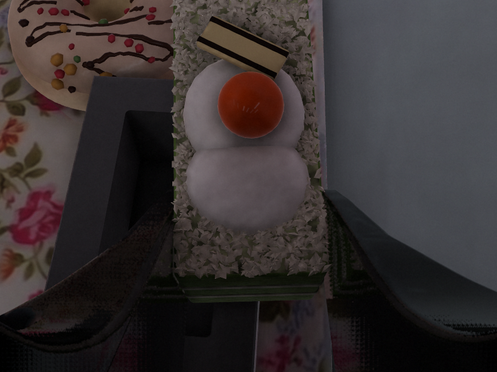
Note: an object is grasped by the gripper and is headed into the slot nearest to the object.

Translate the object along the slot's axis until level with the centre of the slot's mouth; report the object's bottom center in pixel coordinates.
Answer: (247, 210)
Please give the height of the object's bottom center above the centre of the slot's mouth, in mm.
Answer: 21.4
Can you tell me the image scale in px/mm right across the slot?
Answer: 3.7
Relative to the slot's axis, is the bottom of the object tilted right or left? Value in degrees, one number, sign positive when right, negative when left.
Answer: 1
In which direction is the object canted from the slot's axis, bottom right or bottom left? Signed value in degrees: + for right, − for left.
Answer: 1
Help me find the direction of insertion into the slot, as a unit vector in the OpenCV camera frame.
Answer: [0.00, 0.49, 0.87]
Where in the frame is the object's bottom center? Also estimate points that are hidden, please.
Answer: (246, 171)
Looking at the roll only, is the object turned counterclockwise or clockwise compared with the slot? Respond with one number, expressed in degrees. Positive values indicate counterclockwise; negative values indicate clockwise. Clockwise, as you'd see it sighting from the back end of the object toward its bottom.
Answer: 6
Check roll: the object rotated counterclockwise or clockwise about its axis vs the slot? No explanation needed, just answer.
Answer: Counterclockwise
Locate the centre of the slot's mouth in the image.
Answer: (164, 212)
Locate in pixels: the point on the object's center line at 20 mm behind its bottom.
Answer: (246, 141)
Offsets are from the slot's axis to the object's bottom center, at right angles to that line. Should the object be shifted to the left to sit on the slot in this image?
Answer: Yes
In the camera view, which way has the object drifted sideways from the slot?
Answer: To the right
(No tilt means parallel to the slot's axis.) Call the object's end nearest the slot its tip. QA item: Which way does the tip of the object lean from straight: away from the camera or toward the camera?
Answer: The tip leans 11° away from the camera.
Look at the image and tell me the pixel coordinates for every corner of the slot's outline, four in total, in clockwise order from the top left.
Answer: (126, 110), (231, 115), (210, 337), (83, 329)
